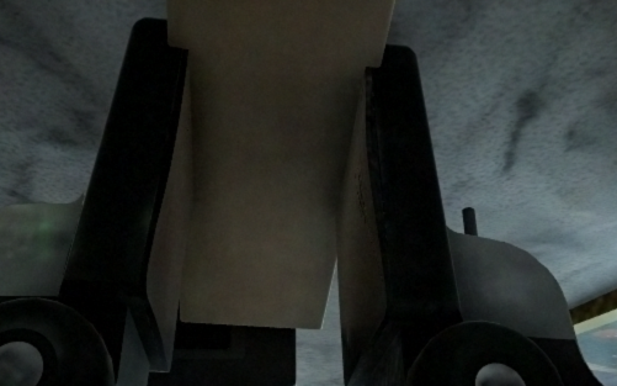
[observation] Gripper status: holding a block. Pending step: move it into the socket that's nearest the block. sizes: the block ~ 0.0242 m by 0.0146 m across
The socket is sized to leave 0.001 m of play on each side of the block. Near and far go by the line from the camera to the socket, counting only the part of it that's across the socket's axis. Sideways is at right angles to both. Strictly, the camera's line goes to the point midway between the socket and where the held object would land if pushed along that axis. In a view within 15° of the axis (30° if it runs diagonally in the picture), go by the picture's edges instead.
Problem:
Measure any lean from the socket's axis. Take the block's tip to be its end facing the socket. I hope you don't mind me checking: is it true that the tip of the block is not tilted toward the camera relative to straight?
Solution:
No

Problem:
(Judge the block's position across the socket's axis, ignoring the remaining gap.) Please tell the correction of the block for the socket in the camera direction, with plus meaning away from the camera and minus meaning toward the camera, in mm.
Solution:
+9.2 mm

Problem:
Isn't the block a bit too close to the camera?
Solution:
Yes

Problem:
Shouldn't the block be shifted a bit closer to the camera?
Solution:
No

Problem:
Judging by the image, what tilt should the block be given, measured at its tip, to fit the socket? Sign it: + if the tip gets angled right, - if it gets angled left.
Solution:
16°

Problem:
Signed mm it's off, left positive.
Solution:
-15.8 mm

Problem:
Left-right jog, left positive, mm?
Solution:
15.8 mm

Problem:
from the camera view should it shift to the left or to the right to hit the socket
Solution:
to the left
